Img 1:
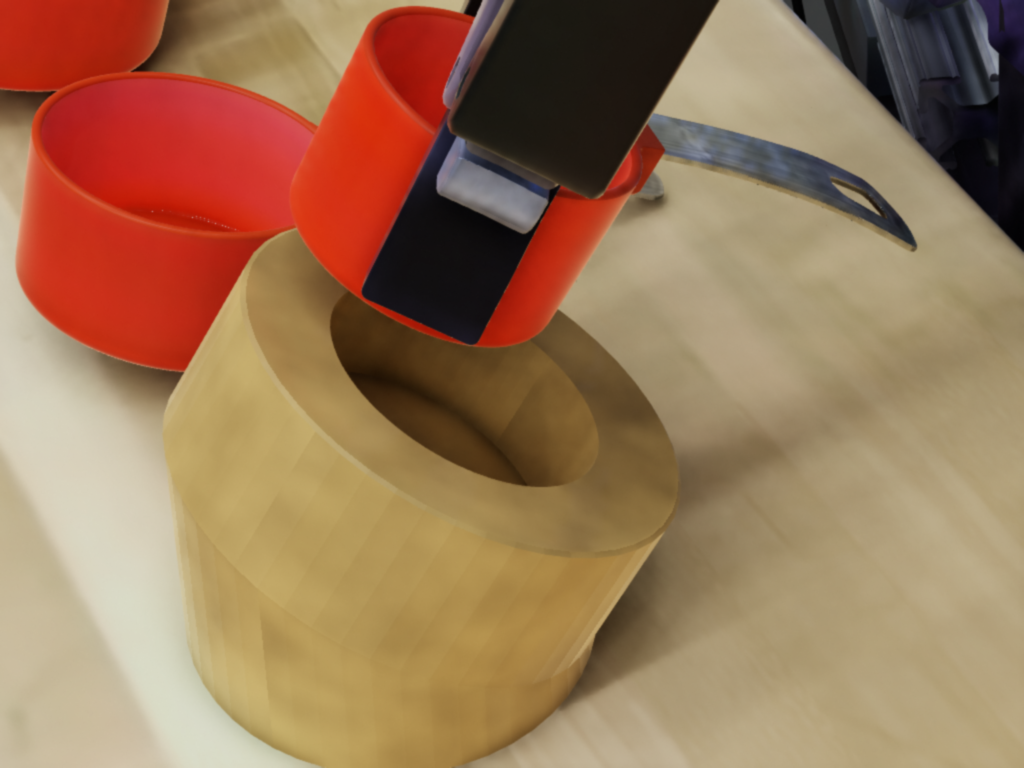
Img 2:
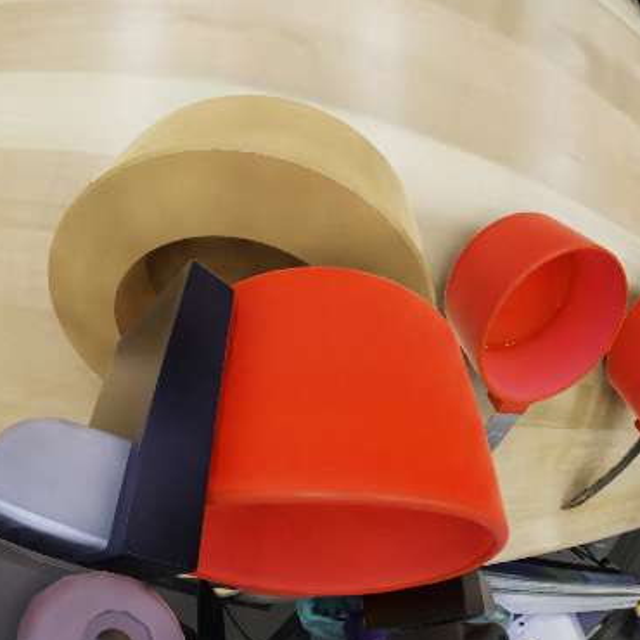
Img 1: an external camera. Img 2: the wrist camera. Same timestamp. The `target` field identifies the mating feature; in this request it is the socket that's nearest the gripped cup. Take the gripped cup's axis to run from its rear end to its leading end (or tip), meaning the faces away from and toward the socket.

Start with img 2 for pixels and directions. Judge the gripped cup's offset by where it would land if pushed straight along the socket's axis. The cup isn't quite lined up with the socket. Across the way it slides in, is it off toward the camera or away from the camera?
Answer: toward
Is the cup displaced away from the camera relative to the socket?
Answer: No
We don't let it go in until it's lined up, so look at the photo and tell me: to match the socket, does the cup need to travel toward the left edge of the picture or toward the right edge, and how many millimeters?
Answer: Toward the left edge, 17.9 mm
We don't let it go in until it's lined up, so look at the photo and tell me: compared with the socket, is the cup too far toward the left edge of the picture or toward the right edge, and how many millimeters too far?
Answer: Toward the right edge, 17.9 mm
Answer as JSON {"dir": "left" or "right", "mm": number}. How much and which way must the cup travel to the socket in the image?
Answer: {"dir": "left", "mm": 17.9}
